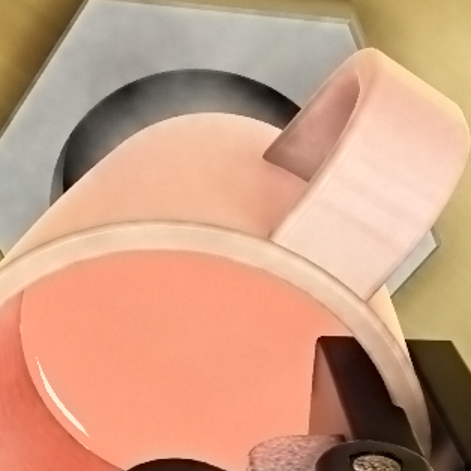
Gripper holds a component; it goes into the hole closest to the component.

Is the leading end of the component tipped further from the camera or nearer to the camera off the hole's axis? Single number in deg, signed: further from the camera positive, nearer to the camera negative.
0
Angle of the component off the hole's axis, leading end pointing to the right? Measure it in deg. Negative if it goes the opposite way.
0
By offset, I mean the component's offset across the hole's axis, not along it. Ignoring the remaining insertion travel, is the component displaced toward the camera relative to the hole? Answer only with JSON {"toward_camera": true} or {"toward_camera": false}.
{"toward_camera": true}
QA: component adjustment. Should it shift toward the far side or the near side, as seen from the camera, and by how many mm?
Far side, 2 mm
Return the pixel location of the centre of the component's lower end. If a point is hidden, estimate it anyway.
x=214, y=244
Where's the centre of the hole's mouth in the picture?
x=197, y=217
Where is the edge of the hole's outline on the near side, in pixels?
x=230, y=72
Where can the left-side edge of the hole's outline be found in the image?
x=51, y=184
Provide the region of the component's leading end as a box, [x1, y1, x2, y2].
[79, 110, 354, 364]
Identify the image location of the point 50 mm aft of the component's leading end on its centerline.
x=183, y=393
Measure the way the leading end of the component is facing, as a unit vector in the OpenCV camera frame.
[0.14, -0.49, 0.86]
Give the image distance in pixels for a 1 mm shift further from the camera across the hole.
5.1
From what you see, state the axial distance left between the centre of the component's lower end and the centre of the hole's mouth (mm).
15 mm
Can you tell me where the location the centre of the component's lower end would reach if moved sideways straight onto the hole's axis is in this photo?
x=189, y=251
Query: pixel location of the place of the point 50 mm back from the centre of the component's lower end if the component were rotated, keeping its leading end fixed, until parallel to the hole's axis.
x=182, y=395
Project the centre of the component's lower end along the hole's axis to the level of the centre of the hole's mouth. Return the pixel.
x=221, y=210
